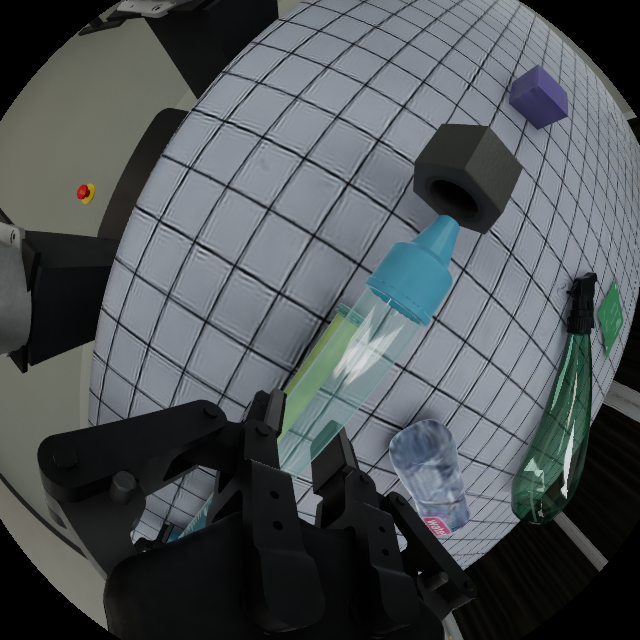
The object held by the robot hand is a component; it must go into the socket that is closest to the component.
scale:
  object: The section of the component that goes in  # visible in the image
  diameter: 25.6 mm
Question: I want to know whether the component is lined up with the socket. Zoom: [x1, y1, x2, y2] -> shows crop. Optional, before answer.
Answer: [300, 130, 590, 420]
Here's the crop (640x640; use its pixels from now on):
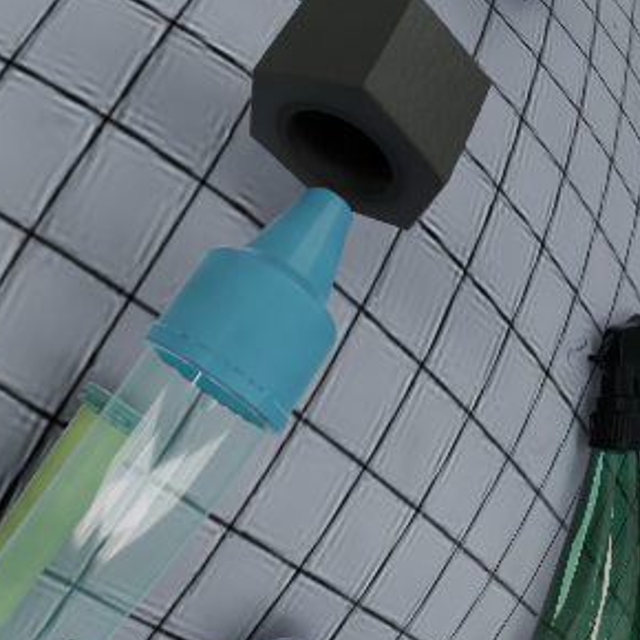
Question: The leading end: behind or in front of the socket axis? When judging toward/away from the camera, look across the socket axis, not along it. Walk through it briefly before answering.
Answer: Leading end at (331, 203), socket at (338, 154)
Gap along the axis ≈ 14.4 mm
Pushed straight in, it lands at (359, 155)
Its miss has a component of 10.2 px toward the viewer
Scale that way ≈ 2.26 px/mm
Offset = 10.2 / 2.26 = 4.5 mm
Final answer: In front
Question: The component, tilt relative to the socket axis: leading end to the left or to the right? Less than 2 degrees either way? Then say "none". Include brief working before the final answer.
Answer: Leading end at (331, 203)
50 mm back along its center line: (203, 396)
If it were straight, that would be at (205, 398)
The difference has a component of 3.3 px to the left
At about 5.08 px/mm, that's 3.3 / 5.08 = 0.6 mm
Its back end leans asin(0.6 / 50) = 1° that way, so its leading end points to the right
Final answer: none
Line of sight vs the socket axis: 58 degrees
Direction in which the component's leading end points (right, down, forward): [0.57, -0.81, -0.12]
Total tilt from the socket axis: 1 degree
